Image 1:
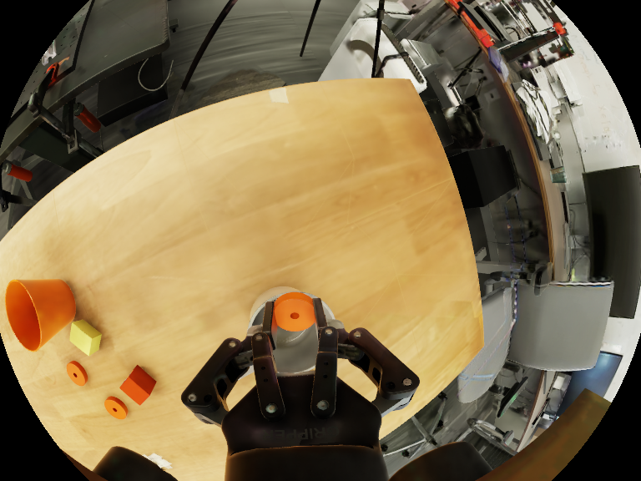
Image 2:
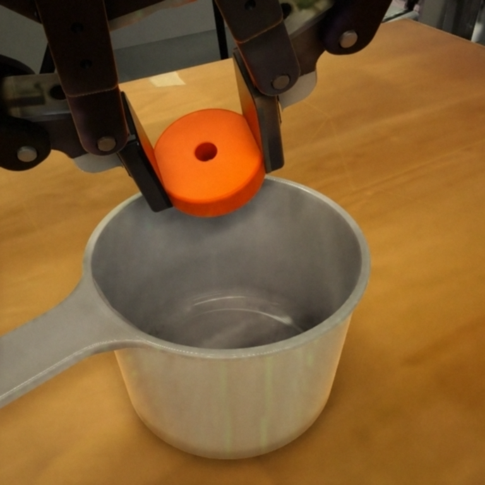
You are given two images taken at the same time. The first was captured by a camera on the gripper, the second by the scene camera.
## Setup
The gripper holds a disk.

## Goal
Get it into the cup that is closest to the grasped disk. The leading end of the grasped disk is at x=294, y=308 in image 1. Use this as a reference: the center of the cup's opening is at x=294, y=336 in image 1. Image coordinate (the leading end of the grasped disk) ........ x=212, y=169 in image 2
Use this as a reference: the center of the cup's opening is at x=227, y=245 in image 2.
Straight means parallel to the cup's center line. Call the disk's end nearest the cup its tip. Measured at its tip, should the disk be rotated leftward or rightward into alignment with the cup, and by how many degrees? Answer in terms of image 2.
Leftward, 9°
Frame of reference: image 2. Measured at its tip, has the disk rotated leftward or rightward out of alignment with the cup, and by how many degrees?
Rightward, 9°
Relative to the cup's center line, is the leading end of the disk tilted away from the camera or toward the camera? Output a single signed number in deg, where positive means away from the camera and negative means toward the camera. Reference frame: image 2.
25
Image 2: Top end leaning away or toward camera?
toward
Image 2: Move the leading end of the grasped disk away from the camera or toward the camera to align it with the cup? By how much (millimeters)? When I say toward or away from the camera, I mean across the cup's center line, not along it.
Toward, 29.8 mm
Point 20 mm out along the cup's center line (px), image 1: x=299, y=345
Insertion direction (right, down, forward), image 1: [-0.34, 0.01, 0.94]
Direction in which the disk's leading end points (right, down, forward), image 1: [-0.11, -0.39, 0.92]
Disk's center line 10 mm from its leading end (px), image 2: x=206, y=152
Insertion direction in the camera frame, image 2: [0.00, 0.78, 0.63]
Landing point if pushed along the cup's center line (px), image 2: x=213, y=192
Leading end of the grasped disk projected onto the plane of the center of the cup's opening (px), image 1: x=292, y=306
